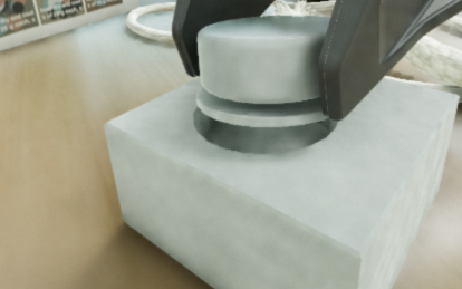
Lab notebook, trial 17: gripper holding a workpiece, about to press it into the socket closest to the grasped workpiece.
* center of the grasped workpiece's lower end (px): (274, 96)
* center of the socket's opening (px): (265, 111)
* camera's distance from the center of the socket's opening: 8.3 cm
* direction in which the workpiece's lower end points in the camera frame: [0.05, 0.96, 0.29]
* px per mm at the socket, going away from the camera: 2.3
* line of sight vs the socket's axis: 61°
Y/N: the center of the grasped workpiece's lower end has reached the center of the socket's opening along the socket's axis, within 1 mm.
no
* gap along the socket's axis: 5.9 mm
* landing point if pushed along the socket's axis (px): (274, 121)
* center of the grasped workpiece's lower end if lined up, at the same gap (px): (265, 86)
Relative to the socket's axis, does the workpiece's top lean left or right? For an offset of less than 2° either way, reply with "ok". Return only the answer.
ok
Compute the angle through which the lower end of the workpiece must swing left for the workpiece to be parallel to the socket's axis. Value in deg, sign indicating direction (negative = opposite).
1
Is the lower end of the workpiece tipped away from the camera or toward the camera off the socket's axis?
toward
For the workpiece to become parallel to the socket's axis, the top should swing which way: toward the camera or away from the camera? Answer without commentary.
toward
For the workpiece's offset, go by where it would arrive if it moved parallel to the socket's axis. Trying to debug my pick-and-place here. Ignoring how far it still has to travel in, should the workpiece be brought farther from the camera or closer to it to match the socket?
Farther
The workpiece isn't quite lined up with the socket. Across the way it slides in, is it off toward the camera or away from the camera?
toward
